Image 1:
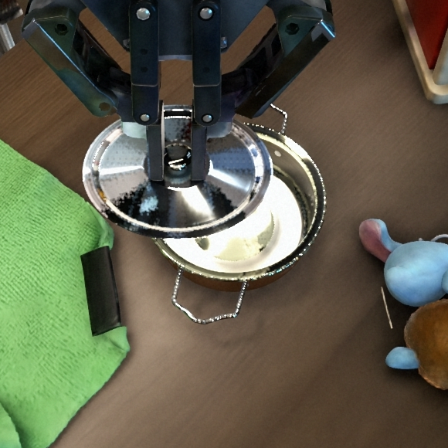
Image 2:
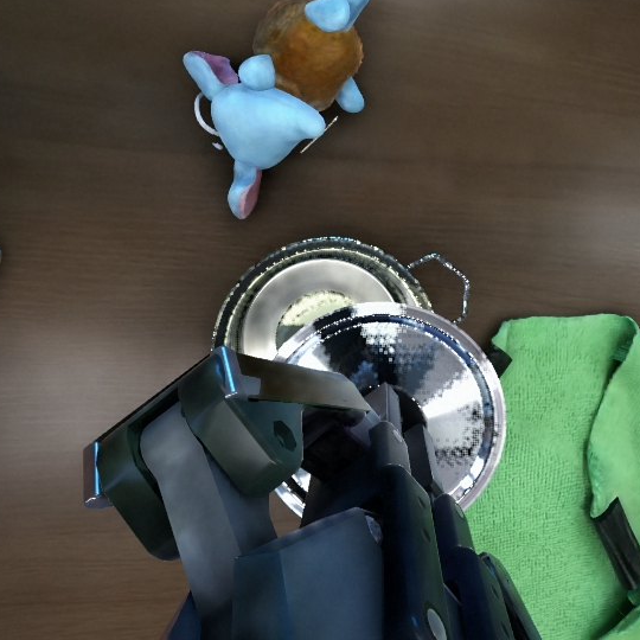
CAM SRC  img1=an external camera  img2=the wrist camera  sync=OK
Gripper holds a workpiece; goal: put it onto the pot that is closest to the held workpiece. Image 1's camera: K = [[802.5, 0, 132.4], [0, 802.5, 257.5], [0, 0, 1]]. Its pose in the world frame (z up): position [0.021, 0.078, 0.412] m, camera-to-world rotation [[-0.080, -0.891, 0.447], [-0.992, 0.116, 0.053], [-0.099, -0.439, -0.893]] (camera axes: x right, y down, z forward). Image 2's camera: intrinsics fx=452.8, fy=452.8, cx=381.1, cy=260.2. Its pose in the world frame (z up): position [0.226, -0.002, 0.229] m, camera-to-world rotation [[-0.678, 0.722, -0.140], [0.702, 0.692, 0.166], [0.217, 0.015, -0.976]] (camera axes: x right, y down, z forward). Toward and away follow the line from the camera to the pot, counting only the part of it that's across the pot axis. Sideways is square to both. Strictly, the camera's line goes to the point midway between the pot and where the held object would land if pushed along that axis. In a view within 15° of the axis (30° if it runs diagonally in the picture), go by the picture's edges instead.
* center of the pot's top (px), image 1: (232, 197)
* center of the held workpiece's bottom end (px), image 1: (176, 170)
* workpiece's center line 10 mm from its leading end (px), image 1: (176, 156)
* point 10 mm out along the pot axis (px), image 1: (233, 187)
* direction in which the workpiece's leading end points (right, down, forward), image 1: [0.04, 0.62, 0.78]
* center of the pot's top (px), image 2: (331, 351)
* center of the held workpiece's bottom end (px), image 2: (380, 423)
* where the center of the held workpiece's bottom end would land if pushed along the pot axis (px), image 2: (368, 403)
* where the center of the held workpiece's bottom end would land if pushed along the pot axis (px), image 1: (179, 194)
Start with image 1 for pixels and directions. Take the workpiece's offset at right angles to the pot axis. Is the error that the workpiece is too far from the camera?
Yes
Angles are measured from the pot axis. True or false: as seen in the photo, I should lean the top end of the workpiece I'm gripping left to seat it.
True
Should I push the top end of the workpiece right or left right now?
Left
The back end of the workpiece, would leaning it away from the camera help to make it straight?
No
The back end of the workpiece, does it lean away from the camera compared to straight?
Yes
